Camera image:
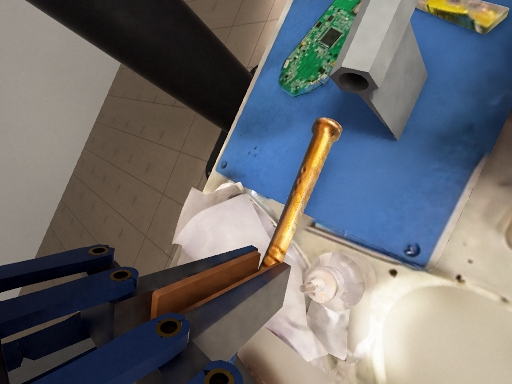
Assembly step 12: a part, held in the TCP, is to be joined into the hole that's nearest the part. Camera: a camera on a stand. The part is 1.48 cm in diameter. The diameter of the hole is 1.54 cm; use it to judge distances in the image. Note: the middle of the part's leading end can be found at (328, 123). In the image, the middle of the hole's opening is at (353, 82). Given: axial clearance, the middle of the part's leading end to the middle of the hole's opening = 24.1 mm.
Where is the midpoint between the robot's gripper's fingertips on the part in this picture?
(262, 277)
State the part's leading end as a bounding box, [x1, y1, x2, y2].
[315, 115, 343, 130]
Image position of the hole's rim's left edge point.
(338, 77)
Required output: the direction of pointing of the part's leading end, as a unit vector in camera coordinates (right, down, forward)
[0.39, -0.92, 0.09]
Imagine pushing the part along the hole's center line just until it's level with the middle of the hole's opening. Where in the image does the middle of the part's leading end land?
(348, 80)
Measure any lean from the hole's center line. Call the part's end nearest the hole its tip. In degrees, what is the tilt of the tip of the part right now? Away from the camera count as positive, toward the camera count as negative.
+5°
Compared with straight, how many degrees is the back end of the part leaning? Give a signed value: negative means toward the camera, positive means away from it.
-5°
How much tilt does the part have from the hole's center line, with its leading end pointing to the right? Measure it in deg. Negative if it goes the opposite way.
-2
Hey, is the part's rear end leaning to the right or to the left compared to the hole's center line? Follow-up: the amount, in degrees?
right, 2 degrees
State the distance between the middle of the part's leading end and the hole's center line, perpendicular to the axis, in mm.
2.8 mm
